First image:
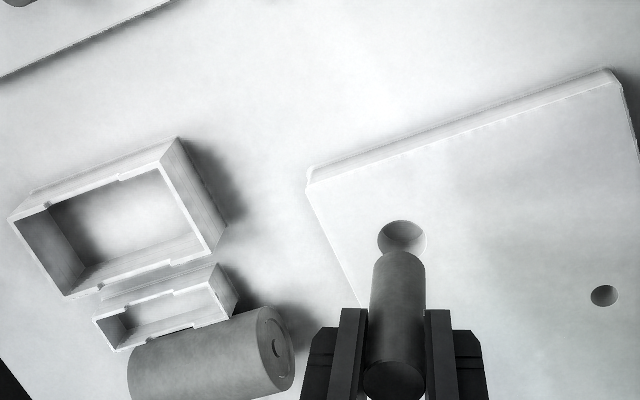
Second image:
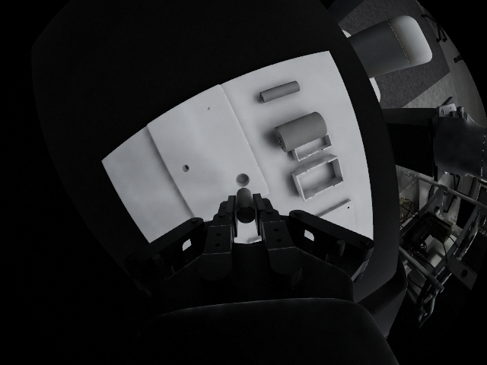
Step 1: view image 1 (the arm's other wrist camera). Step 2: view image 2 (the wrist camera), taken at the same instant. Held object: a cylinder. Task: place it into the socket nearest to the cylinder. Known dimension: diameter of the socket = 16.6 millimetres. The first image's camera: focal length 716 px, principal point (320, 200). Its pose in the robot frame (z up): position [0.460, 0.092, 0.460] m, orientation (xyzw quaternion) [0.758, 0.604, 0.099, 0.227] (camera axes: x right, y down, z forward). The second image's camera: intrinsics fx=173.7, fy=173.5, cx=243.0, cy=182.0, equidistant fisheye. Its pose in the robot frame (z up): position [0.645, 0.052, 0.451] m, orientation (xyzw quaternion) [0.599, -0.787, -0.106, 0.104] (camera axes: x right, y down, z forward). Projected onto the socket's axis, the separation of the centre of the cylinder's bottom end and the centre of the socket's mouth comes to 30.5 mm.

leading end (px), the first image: (399, 272)
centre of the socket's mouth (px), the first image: (401, 241)
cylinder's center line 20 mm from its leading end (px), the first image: (397, 312)
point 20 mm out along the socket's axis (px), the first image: (400, 273)
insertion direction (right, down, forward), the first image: [0.12, -0.46, 0.88]
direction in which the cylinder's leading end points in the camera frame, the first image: [0.12, -0.47, 0.87]
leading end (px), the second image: (243, 194)
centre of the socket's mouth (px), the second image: (242, 180)
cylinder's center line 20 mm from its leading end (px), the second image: (244, 201)
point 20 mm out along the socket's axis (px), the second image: (243, 185)
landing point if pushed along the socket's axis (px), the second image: (242, 185)
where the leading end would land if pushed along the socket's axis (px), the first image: (401, 222)

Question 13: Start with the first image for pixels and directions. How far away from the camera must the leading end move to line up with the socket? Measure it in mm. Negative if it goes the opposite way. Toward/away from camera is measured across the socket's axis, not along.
+7.4

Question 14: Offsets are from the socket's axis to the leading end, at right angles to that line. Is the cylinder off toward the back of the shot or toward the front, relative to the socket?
Toward the front

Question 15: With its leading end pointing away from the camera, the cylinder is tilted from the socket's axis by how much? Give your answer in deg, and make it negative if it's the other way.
-1
